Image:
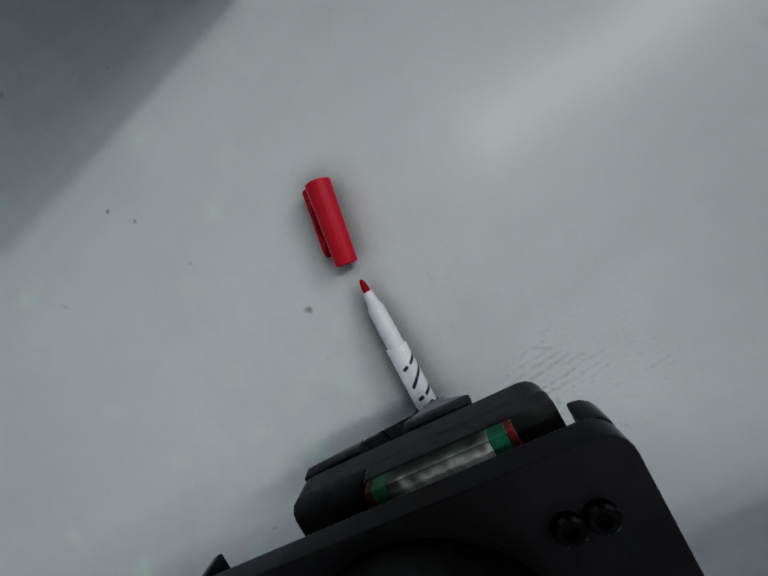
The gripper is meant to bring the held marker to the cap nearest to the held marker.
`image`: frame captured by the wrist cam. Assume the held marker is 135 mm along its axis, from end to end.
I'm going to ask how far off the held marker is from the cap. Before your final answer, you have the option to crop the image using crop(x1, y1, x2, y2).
crop(310, 230, 420, 340)
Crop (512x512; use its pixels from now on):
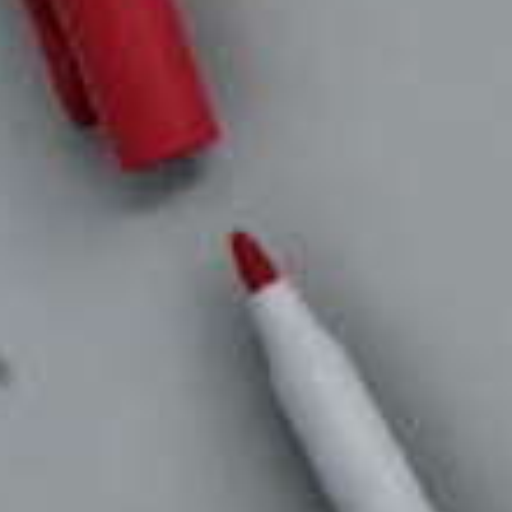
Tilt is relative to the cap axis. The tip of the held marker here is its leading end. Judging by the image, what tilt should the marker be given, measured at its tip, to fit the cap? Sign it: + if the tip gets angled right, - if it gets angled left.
8°
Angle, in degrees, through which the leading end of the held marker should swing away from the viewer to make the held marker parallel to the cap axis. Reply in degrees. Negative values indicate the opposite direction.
-7
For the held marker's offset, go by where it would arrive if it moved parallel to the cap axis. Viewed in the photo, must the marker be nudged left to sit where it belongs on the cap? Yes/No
Yes
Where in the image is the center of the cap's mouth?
[172, 158]
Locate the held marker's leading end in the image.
[235, 230]
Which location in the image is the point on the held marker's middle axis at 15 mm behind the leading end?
[304, 361]
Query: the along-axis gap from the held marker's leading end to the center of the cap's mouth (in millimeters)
9.0
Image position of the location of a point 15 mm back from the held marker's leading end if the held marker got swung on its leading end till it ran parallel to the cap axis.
[285, 368]
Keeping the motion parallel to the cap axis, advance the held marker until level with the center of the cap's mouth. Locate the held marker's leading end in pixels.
[204, 146]
